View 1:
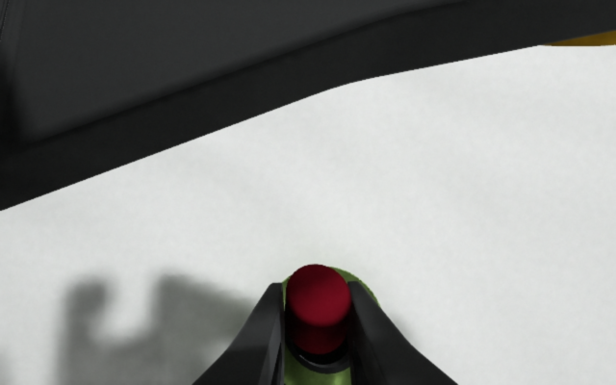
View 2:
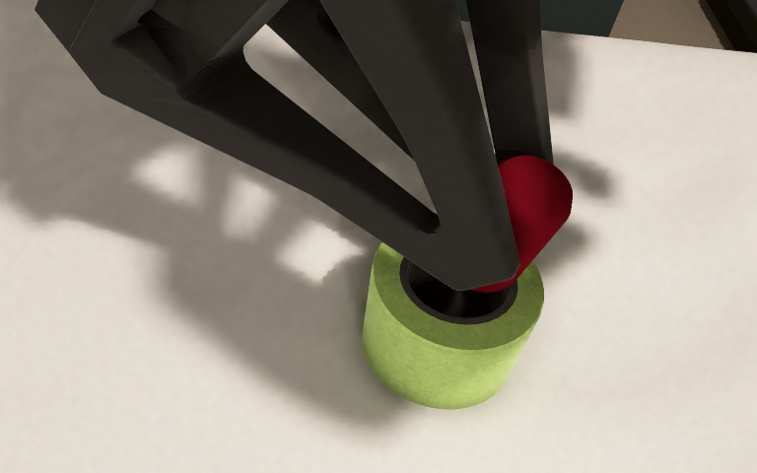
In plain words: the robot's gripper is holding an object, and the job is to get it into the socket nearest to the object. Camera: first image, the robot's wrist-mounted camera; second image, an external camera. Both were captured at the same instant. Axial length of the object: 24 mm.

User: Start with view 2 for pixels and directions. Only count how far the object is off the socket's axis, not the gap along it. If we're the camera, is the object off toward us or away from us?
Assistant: away from us
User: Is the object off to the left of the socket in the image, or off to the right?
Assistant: It's off to the right.
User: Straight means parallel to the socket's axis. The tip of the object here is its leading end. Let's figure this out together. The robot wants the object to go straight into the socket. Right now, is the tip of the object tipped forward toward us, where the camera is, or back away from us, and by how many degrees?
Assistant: Back away from us, 5.6 degrees.
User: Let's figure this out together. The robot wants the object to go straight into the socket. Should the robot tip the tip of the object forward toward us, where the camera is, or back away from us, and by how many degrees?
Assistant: Forward toward us, 5.6 degrees.
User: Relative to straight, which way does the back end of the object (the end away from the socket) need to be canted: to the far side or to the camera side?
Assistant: Far side
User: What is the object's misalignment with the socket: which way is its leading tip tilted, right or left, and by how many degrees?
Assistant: Left, 12.1 degrees
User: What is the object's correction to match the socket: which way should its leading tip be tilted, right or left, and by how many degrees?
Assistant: Right, 12.1 degrees
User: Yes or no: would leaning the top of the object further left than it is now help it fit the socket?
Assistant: yes
